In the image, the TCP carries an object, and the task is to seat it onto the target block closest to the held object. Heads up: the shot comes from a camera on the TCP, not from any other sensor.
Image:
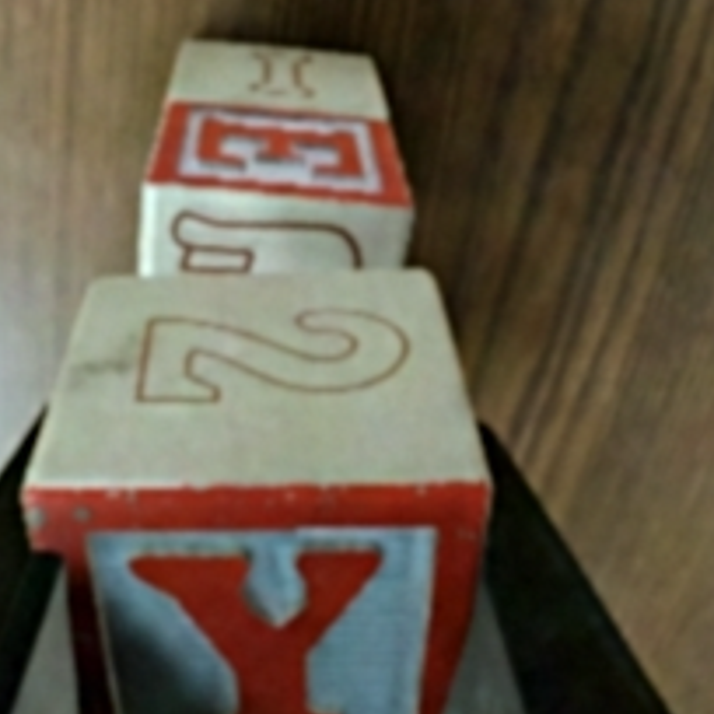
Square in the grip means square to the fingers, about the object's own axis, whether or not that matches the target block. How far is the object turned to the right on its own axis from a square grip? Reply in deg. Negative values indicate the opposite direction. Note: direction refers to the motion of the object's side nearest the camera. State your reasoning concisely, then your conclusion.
Across its leading end, its midline runs from (104, 417) to (426, 411)
Square in the fingers, that would run from (103, 405) to (424, 423)
So it's rolled about 5° to the left
Final answer: -5

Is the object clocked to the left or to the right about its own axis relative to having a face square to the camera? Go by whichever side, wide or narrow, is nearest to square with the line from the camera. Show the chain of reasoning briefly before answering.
Across its leading end, its midline runs from (104, 417) to (426, 411)
Square to the camera, that would run from (104, 411) to (425, 416)
So it's rolled about 2° to the left
Final answer: left

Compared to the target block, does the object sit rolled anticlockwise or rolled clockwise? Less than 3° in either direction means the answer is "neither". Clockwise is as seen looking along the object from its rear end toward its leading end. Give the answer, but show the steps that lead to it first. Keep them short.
Across its leading end, its midline runs from (104, 417) to (426, 411)
Matched to the target block, that would run from (103, 400) to (424, 428)
So it's rolled about 7° anticlockwise
Final answer: anticlockwise

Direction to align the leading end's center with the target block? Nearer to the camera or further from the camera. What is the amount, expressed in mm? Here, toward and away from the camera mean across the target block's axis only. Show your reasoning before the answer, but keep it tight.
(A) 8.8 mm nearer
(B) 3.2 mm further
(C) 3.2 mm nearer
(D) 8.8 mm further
Leading end at (265, 414), target block at (266, 315)
Gap along the axis ≈ 24.1 mm
Pushed straight on, it lands at (267, 290)
Its miss has a component of 24.4 px nearer to the camera
Scale that way ≈ 7.74 px/mm
Offset = 24.4 / 7.74 = 3.2 mm
Final answer: B
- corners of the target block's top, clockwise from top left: (142, 181), (415, 207), (373, 433), (133, 412)
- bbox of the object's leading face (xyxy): [86, 266, 435, 538]
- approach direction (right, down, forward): [0.05, -0.57, 0.82]
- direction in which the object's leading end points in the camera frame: [0.04, -0.55, 0.84]
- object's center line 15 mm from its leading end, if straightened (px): (262, 520)
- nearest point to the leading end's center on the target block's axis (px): (264, 441)
